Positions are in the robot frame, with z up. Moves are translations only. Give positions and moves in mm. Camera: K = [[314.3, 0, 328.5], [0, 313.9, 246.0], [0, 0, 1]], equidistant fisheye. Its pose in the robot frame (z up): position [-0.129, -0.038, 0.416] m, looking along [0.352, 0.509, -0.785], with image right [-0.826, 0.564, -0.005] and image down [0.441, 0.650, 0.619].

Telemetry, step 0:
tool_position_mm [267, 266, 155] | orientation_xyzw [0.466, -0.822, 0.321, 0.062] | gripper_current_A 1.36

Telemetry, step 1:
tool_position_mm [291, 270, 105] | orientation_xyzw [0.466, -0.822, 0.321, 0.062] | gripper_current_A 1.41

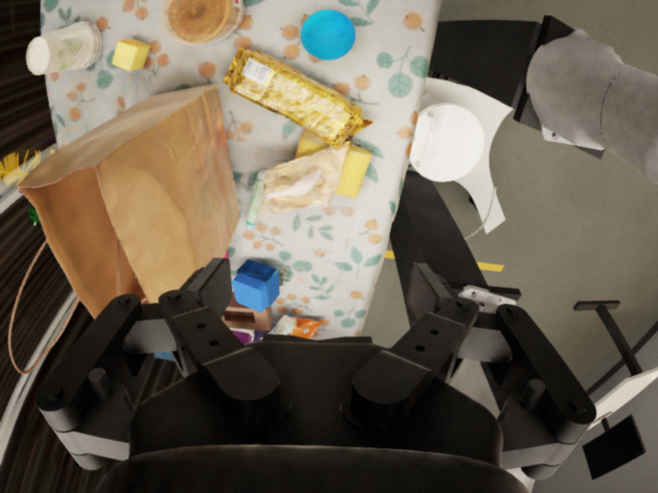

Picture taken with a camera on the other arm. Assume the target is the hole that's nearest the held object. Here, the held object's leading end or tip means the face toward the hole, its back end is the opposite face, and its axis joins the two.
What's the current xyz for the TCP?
[291, 270, 105]
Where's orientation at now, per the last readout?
[0.466, -0.822, 0.321, 0.062]
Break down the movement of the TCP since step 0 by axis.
[24, 4, -50]
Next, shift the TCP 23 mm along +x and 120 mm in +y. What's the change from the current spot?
[23, 120, 0]
